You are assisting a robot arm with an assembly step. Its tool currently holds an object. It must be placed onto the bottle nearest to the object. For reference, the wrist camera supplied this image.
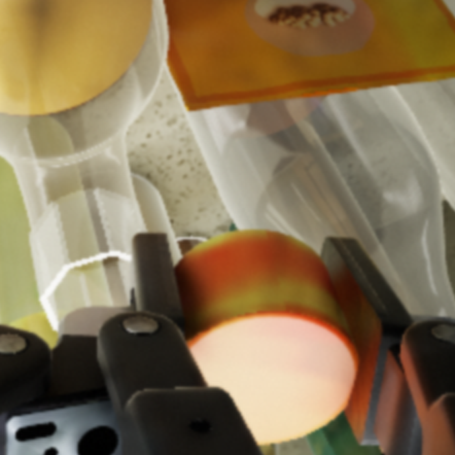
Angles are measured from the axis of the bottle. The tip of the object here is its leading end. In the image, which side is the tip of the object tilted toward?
Right
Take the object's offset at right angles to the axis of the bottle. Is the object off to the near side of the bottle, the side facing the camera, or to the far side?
near
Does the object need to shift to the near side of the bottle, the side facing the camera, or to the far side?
far
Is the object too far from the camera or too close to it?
Too close to the camera, by 2 mm.
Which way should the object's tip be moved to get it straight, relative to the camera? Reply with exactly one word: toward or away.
toward
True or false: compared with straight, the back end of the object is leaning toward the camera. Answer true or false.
true
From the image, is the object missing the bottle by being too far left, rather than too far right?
No
